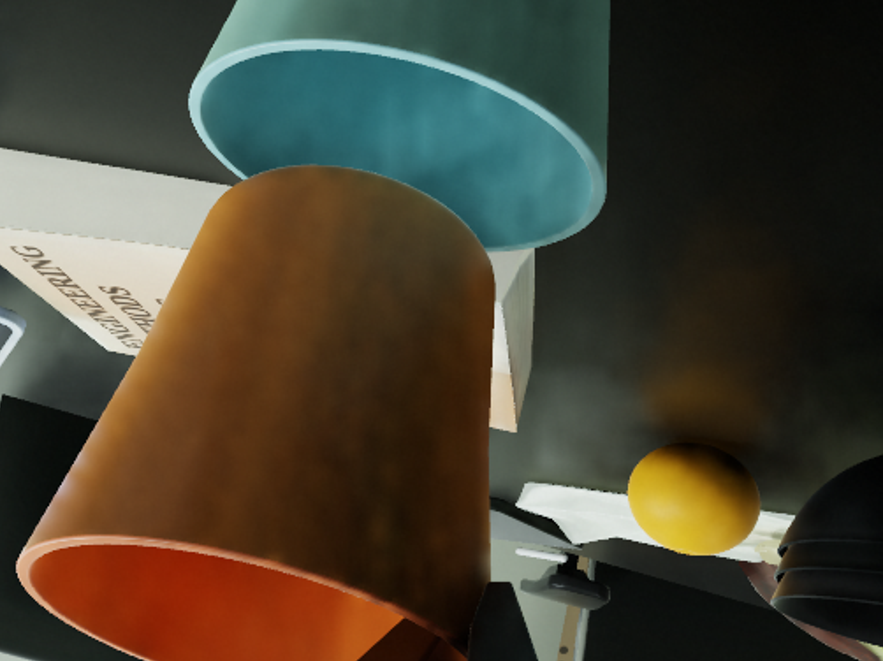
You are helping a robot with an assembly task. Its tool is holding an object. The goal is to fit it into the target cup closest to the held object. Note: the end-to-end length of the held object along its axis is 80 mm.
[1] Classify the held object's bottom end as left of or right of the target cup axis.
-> left
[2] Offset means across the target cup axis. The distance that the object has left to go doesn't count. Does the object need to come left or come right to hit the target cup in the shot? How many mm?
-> Right, 3 mm
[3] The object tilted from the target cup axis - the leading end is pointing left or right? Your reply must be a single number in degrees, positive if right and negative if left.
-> 0
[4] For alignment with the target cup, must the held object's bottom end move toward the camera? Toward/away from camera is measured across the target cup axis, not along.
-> yes
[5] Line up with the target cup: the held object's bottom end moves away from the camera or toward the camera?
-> toward
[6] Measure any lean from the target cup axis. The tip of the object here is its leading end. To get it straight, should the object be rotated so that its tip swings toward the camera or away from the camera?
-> Toward the camera
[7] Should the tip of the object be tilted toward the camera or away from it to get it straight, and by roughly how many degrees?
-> Toward the camera, 16°
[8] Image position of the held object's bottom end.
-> (351, 253)
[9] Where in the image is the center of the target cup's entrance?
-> (391, 164)
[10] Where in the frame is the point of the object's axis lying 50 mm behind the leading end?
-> (293, 473)
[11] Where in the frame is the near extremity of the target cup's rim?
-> (419, 64)
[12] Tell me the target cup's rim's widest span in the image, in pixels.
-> 401 px
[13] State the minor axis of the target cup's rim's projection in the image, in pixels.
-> 174 px
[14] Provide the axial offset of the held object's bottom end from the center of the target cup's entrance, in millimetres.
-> 11 mm
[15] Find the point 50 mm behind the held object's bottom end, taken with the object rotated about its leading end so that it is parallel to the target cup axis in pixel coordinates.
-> (287, 492)
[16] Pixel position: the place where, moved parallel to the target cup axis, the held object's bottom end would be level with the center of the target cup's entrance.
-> (364, 203)
